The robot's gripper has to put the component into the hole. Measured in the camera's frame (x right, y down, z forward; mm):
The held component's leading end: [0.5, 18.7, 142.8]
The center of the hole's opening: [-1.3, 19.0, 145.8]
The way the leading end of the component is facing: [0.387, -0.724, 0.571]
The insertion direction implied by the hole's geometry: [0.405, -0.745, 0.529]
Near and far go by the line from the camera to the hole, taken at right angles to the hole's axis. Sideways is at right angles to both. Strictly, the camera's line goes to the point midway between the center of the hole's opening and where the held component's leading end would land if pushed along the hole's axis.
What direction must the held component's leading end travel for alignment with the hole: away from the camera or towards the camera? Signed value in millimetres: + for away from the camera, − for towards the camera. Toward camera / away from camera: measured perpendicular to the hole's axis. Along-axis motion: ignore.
3.0
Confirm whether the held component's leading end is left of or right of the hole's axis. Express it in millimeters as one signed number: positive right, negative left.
1.7
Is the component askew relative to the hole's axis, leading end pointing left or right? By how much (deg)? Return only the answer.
left, 1°
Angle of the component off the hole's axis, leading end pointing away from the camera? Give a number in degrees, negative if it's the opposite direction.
3
